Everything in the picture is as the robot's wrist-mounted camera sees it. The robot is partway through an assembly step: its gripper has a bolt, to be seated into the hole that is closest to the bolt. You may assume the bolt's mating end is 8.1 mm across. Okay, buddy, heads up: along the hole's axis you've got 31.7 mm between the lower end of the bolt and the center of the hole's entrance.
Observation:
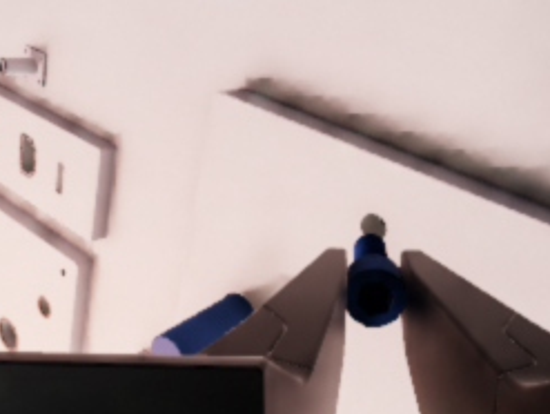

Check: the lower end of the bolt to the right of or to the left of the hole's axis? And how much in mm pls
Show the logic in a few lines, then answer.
Leading end at (369,248), hole at (373,227)
Gap along the axis ≈ 31.7 mm
Pushed straight in, it lands at (415,216)
Its miss has a component of 42.0 px right
Scale that way ≈ 2.99 px/mm
Offset = 42.0 / 2.99 = 14.0 mm
Answer: right, 14.0 mm
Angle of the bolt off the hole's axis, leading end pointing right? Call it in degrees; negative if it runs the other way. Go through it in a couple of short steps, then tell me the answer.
Leading end at (369,248)
20 mm back along its center line: (373,281)
If it were straight, that would be at (329,276)
The difference has a component of 39.6 px right
At about 4.2 px/mm, that's 39.6 / 4.2 = 9.4 mm
Its tail end leans asin(9.4 / 20) = 28° that way, so its leading end points left
Answer: -28
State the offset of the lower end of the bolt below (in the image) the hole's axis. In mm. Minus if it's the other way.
-5.8
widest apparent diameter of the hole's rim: 28 px
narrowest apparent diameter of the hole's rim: 24 px
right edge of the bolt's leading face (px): (386,248)
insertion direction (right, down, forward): [0.49, -0.15, 0.86]
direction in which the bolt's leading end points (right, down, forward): [0.02, -0.18, 0.98]
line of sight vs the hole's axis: 31°
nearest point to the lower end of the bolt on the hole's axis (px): (322,259)
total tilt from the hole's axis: 28°
